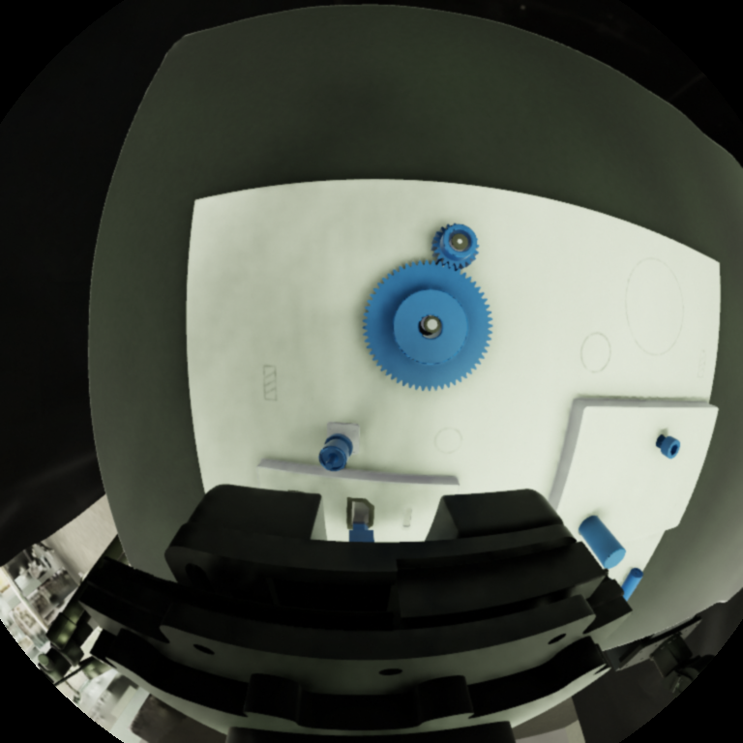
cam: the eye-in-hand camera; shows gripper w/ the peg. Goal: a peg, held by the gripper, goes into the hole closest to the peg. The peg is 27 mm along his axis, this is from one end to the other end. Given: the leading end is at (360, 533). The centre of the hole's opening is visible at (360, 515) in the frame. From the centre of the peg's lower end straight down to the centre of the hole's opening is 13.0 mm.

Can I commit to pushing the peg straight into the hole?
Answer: No. Tilt the peg's tail end 8 degrees to the left and 3 degrees further from the camera, pivoting on its leading end. Move the peg 2.2 mm to the left and 2.8 mm nearer to the camera. Then slide it straight in.

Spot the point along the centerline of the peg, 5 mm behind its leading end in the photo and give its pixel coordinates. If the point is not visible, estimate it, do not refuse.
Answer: (360, 538)

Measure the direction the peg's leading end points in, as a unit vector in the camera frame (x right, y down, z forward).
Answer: [-0.04, -0.15, 0.99]

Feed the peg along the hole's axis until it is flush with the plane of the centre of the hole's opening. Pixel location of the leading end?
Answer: (363, 519)
